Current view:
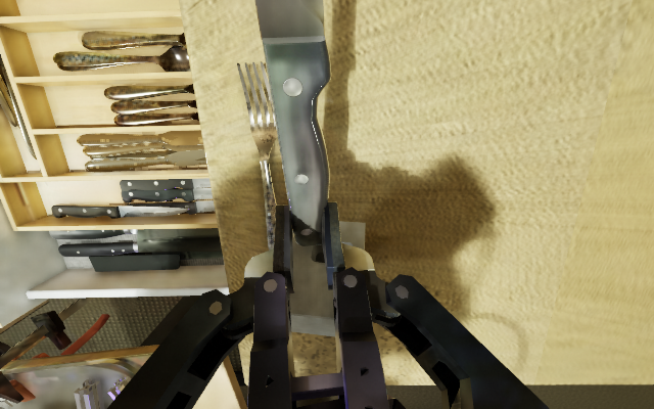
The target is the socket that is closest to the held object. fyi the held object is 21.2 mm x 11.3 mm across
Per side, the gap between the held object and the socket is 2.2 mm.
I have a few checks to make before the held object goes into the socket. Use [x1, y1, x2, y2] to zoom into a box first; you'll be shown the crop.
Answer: [240, 120, 440, 320]
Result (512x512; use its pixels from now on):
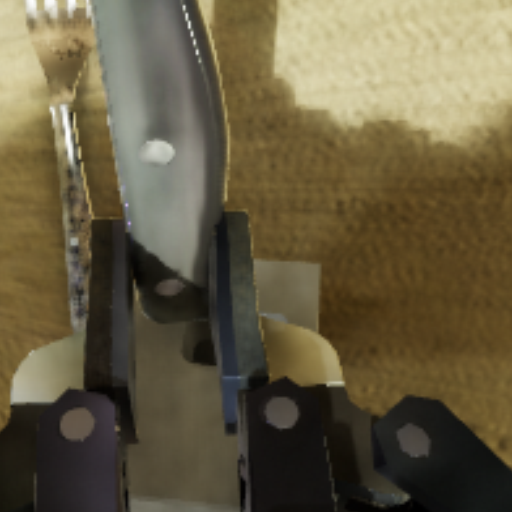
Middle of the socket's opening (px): (235,338)
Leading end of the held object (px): (187,305)
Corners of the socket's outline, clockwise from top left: (189,307), (289,313), (285,371), (179,362)
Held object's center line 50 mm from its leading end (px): (175,151)
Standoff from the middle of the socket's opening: 12 mm
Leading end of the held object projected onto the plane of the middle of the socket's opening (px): (192,332)
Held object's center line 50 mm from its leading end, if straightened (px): (153,155)

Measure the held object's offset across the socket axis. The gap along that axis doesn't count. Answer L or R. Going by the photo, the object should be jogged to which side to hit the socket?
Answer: R

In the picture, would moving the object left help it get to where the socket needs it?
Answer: No

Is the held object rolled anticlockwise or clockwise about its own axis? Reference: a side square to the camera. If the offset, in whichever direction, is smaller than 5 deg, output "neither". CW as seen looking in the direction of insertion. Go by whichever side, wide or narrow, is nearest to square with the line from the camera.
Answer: neither

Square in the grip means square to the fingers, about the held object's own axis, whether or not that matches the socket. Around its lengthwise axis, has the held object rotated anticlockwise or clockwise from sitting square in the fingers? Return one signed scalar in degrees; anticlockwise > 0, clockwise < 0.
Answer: 2

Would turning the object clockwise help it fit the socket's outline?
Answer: Yes.

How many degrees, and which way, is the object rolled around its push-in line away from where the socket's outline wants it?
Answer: 15° counterclockwise.

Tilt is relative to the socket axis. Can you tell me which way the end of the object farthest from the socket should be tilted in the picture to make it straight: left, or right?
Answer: Left

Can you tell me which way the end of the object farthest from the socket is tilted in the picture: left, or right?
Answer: Right

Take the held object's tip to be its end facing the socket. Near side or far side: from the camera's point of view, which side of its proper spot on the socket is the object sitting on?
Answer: Far side

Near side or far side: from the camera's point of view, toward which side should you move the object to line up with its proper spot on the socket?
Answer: Near side

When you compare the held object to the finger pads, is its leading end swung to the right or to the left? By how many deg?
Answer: Right, 2 deg
